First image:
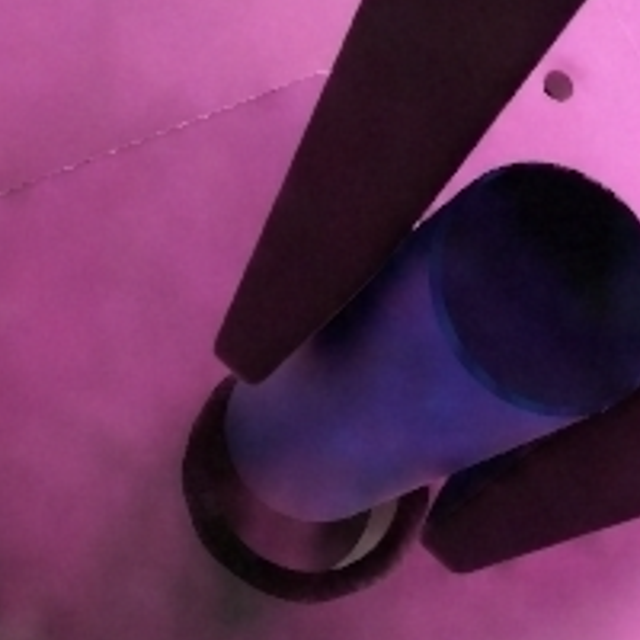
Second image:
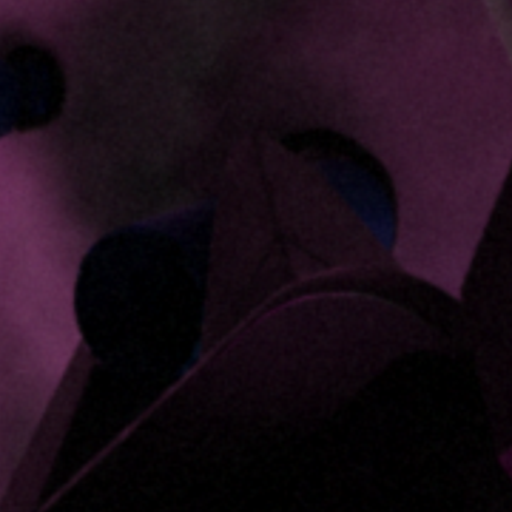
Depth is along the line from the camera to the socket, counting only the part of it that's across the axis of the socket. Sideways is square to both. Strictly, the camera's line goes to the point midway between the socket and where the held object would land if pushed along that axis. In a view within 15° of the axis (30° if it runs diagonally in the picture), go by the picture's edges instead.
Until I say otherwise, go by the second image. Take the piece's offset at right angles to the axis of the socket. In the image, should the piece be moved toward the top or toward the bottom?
Top
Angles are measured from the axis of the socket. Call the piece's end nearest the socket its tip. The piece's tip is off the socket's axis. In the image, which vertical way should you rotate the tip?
Up
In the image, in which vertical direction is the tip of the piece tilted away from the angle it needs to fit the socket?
Down
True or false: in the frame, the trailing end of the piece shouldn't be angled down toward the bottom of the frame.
False
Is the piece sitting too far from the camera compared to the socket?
No
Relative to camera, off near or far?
Near
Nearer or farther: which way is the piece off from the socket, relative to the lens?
Nearer
